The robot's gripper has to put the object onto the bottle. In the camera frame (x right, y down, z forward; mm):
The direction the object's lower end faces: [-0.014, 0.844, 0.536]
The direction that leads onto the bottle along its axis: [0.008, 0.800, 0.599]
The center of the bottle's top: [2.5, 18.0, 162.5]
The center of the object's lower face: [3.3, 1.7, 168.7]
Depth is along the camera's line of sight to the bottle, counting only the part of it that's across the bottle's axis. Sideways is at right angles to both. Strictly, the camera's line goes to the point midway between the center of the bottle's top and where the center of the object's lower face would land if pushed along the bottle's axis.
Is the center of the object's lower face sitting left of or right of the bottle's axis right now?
Right

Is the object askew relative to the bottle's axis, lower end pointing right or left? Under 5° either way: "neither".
neither

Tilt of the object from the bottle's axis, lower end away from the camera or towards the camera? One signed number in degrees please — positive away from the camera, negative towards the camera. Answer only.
-4

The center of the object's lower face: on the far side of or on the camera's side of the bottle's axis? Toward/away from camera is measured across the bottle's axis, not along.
Far side
